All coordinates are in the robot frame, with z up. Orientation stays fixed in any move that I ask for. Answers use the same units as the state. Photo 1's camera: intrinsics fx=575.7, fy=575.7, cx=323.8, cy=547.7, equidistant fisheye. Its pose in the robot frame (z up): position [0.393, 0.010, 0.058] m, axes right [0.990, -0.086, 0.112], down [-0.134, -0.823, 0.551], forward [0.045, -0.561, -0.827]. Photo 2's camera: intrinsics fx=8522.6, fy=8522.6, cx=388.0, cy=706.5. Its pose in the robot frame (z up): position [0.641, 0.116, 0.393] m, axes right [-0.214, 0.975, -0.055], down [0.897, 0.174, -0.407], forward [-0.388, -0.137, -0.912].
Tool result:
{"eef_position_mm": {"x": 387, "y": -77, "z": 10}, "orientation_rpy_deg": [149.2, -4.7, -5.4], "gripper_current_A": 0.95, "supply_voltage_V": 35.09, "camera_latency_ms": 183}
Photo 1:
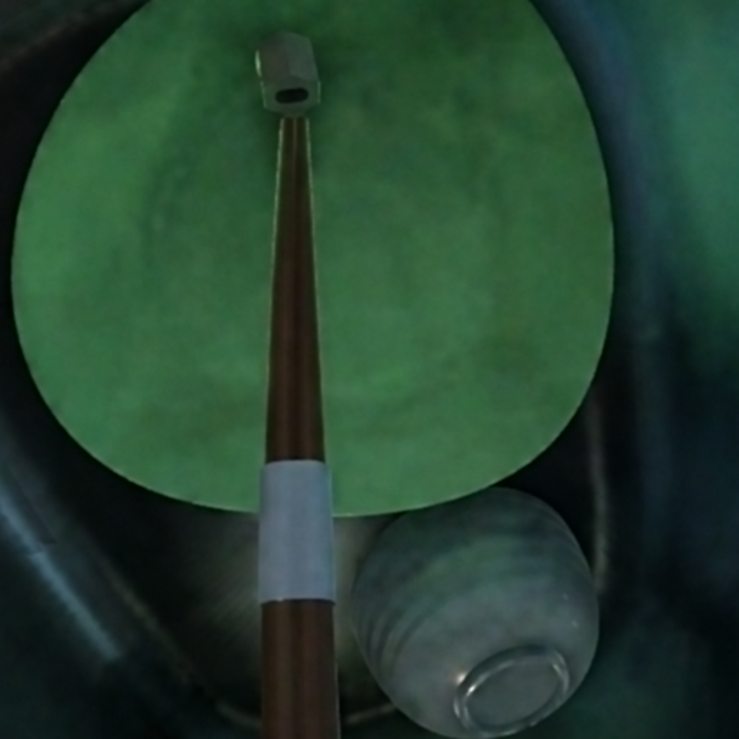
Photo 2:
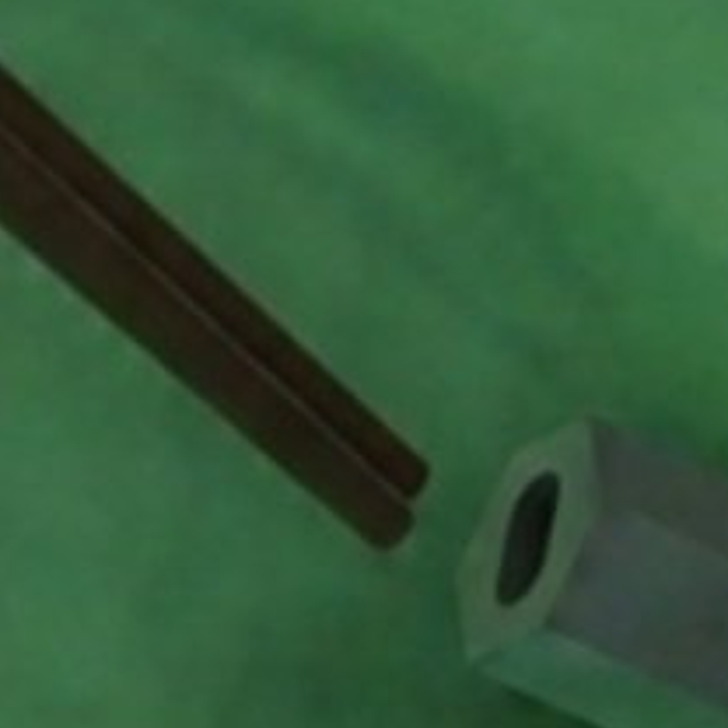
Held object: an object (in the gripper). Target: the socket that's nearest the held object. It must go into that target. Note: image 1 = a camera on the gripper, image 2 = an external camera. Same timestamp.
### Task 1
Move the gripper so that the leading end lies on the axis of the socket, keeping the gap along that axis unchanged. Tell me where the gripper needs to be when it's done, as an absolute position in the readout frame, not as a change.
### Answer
{"x": 387, "y": -75, "z": 13}
